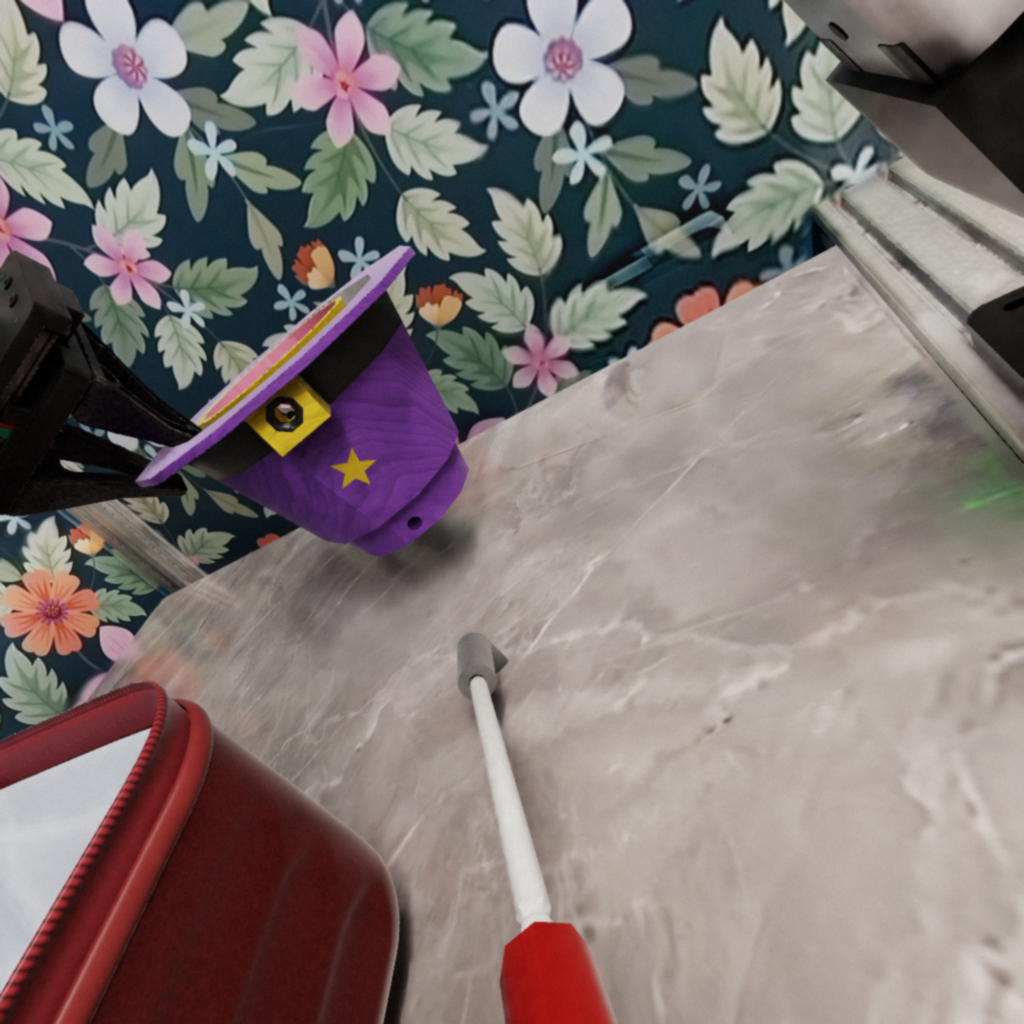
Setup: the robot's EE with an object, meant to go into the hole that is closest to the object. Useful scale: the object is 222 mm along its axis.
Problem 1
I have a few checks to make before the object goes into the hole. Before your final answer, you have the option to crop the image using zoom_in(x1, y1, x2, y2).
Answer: zoom_in(440, 630, 540, 730)
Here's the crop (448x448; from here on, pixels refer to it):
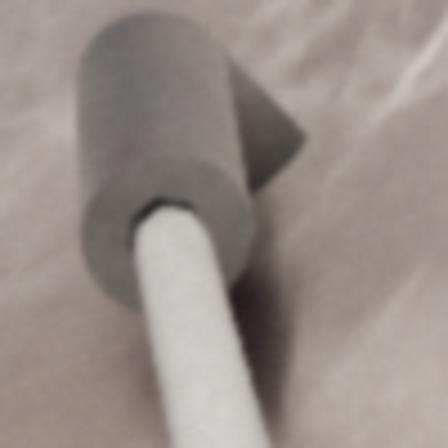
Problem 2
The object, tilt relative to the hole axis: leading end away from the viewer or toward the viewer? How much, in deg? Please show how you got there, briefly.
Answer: If it were straight, the object would be seen about 24° from end-on
It's seen about 17° from end-on
Its rear end leans 24 - 17 = 7° toward the viewer, so its leading end points away from the viewer
Answer: away, 7°
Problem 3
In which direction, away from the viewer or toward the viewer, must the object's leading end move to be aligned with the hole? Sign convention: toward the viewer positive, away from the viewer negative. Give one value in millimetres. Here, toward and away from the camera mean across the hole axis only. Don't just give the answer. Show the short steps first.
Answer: Leading end at [164, 217], hole at [166, 236]
Gap along the axis ≈ 2.0 mm
Pushed straight in, it lands at [163, 207]
Its miss has a component of 28.5 px toward the viewer
Scale that way ≈ 10.83 px/mm
Offset = 28.5 / 10.83 = 2.6 mm
Answer: -2.6
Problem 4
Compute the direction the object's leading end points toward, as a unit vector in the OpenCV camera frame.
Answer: [-0.13, -0.04, 0.99]
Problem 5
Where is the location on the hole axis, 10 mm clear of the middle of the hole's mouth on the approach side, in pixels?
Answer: [171, 285]
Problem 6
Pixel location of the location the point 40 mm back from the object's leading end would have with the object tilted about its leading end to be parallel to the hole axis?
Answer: [186, 443]
